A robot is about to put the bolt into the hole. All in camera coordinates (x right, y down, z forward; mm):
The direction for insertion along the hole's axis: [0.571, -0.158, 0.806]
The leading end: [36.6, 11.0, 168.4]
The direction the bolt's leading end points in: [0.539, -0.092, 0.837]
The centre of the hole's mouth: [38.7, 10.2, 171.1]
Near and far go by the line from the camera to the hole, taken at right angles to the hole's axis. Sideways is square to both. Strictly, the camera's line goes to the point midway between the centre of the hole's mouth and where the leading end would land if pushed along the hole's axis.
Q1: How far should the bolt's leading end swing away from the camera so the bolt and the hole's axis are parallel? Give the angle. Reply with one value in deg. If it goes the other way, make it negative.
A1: -4
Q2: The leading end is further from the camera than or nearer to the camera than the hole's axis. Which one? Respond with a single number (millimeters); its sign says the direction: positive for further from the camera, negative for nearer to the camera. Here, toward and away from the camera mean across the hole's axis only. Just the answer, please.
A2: 0.2
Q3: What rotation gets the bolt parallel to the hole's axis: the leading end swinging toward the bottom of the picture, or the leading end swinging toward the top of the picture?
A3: Up
